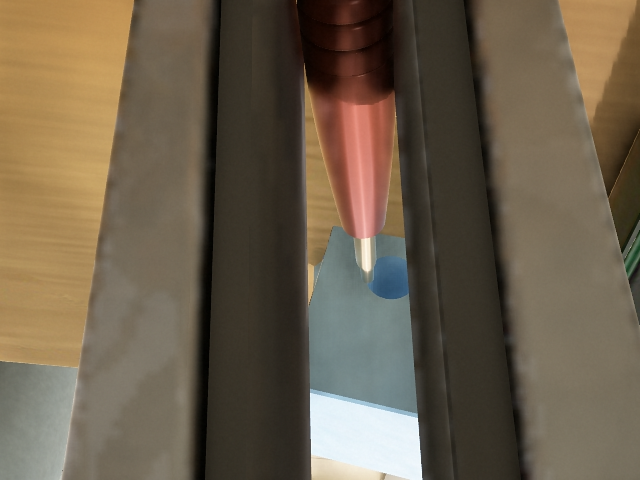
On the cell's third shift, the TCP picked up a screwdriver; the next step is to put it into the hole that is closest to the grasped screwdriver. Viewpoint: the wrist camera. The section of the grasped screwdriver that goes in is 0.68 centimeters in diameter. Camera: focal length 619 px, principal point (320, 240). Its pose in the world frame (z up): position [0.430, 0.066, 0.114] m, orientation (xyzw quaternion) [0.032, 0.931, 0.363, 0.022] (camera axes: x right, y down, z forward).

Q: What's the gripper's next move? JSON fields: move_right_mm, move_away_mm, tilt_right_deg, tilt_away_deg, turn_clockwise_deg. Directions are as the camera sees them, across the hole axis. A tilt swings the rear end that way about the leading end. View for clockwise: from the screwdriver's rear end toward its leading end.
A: {"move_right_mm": 4.0, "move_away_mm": 2.3, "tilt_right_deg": 1, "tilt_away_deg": 0, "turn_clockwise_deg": 0}
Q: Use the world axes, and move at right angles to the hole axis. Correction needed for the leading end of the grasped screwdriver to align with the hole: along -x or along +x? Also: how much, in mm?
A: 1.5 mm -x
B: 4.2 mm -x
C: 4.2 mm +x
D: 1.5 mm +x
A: B
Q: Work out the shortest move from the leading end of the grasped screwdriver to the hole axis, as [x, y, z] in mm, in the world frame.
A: [-4.2, -0.5, -2.0]
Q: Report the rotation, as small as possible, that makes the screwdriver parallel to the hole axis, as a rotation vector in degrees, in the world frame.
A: [0, 0, -1]
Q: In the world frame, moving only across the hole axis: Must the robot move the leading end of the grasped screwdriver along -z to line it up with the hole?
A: yes
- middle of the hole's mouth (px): (390, 277)
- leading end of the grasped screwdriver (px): (368, 283)
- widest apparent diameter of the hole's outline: 50 px
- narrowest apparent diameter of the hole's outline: 43 px
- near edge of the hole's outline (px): (391, 299)
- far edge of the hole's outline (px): (390, 255)
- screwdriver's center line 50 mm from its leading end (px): (350, 60)
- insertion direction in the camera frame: [0.08, 0.55, 0.83]
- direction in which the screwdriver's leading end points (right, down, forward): [0.10, 0.54, 0.83]
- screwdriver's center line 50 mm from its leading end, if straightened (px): (362, 58)
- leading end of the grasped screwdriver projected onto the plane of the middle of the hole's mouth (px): (368, 288)
